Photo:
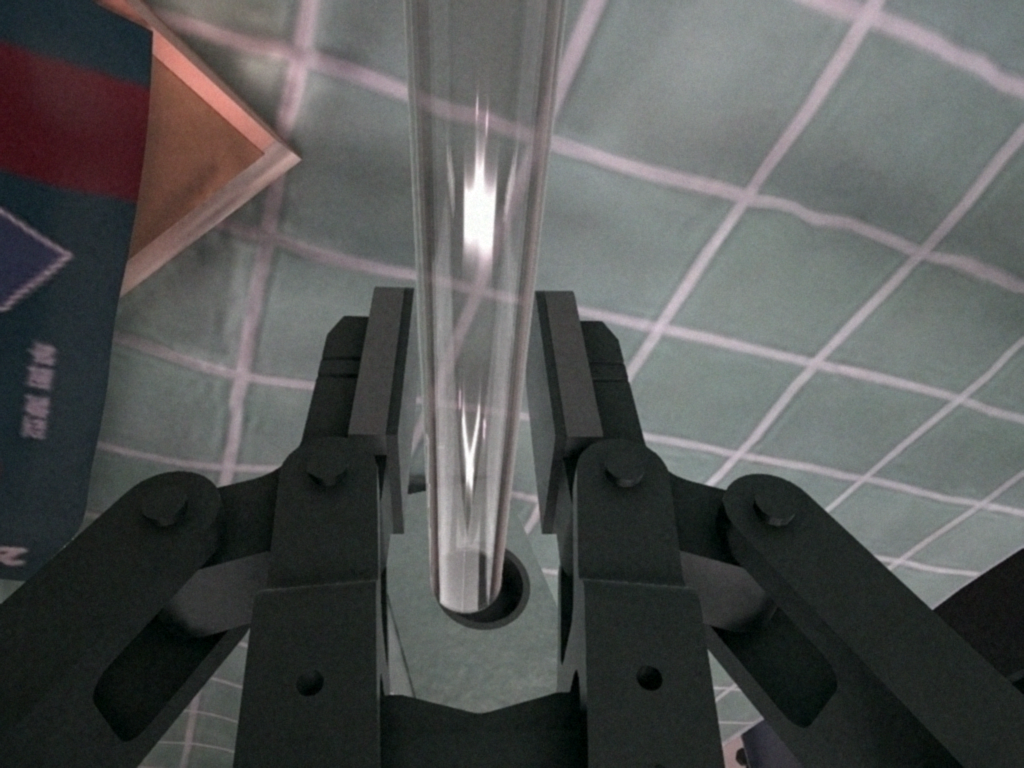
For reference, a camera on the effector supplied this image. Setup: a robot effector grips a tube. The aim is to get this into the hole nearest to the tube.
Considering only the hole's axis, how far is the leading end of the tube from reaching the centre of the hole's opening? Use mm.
2.7 mm
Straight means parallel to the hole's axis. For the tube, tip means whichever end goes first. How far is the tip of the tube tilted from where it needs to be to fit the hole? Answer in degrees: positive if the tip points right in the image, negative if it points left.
+5°
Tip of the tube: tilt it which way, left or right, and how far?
5° to the left
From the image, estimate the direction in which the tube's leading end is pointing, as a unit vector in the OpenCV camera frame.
[-0.06, 0.64, 0.76]
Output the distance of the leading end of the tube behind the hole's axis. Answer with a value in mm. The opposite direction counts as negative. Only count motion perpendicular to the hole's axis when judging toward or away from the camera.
-1.6
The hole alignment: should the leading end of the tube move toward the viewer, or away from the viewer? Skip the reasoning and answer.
Away
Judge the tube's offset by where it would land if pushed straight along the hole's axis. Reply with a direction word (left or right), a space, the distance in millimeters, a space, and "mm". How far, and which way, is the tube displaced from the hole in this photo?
left 4.5 mm
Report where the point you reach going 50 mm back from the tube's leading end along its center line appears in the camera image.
(469, 478)
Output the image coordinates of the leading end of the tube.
(465, 580)
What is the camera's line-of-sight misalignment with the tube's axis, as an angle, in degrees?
25°
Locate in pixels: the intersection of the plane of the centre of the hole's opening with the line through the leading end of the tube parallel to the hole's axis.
(464, 584)
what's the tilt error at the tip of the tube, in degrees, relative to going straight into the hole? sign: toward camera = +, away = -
-5°
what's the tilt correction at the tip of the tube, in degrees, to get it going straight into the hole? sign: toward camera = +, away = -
+5°
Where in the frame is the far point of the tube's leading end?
(473, 547)
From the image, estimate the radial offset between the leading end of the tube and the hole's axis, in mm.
4.8 mm
